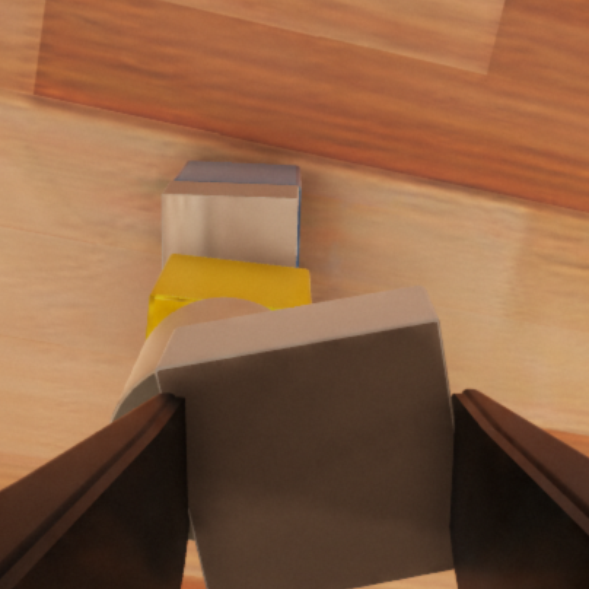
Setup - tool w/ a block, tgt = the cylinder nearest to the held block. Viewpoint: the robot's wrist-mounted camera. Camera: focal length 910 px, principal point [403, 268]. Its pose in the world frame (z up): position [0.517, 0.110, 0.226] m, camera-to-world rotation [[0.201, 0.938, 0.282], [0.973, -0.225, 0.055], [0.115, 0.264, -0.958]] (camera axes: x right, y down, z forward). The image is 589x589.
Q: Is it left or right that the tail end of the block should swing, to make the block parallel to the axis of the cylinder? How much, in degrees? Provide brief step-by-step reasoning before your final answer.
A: Leading end at [321, 418]
10 mm back along its center line: [322, 454]
If it were straight, that would be at [323, 456]
The difference has a component of 2.0 px left
At about 9.08 px/mm, that's 2.0 / 9.08 = 0.2 mm
Its tail end leans asin(0.2 / 10) = 1° that way, so its leading end points right
Final answer: 1° right
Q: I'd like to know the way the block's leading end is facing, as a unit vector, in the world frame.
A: [0.03, 0.01, -1.00]
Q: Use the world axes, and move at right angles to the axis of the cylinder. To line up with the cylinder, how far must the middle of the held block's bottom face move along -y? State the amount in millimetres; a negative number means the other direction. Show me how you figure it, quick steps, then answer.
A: Move right ≈ -14.1 mm, along [0.31, 0.95, 0.00]
Move to the far side ≈ 16.8 mm, along [0.95, -0.31, 0.00]
y: -14.1 × 0.95 + 16.8 × -0.31 = -18.6 mm
Final answer: 18.6
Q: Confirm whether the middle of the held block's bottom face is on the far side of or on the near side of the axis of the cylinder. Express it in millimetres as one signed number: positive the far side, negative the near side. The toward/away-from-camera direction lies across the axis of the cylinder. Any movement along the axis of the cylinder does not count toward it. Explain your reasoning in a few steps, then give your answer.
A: Leading end at [321, 418], cylinder at [211, 452]
Gap along the axis ≈ 22.8 mm
Pushed straight on, it lands at [316, 352]
Its miss has a component of 106.9 px to the near side
Scale that way ≈ 6.35 px/mm
Offset = 106.9 / 6.35 = 16.8 mm
Final answer: -16.8
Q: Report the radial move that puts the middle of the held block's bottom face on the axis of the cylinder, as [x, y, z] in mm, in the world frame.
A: [11.6, -18.6, 0.0]
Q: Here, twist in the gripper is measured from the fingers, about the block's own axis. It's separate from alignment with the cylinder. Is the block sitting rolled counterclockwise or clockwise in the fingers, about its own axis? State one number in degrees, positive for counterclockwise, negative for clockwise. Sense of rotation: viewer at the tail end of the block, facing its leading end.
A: 11
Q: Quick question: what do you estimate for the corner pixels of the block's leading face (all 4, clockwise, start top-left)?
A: [173, 326], [424, 282], [457, 503], [223, 547]
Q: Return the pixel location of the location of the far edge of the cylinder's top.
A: [204, 545]
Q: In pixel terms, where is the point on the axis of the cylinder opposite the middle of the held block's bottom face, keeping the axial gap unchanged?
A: [194, 537]
